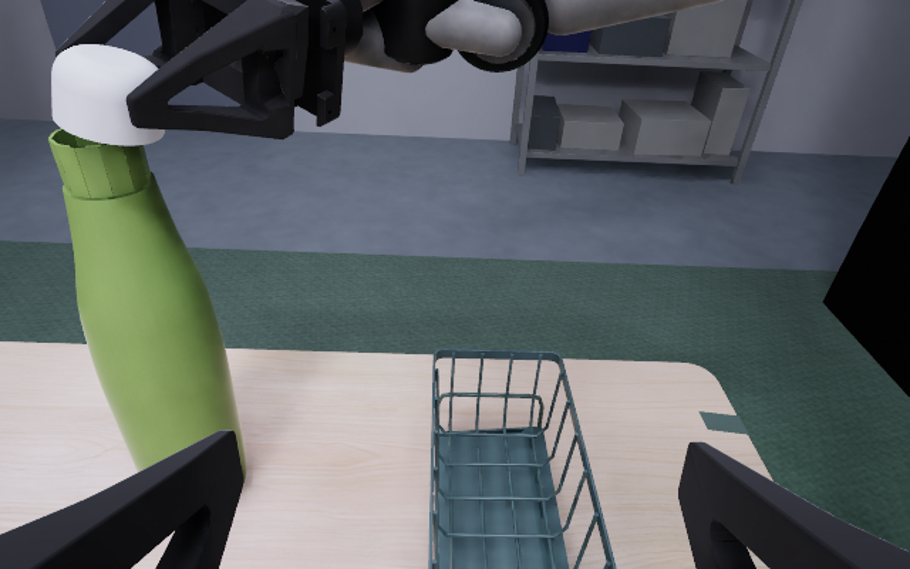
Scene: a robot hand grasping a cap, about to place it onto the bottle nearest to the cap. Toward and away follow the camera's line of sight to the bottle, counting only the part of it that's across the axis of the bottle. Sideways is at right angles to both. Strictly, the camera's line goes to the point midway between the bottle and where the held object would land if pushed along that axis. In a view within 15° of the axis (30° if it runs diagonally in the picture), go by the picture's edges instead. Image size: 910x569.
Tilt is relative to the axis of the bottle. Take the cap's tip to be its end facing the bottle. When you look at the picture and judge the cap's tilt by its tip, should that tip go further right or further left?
The tip should go further right.
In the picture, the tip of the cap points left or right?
left
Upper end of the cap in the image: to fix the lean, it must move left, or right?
left
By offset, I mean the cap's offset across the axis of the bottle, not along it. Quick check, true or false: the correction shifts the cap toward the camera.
False
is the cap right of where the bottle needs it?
yes
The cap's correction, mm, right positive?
-7.5 mm
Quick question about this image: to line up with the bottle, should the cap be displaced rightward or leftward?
It should be displaced leftward.
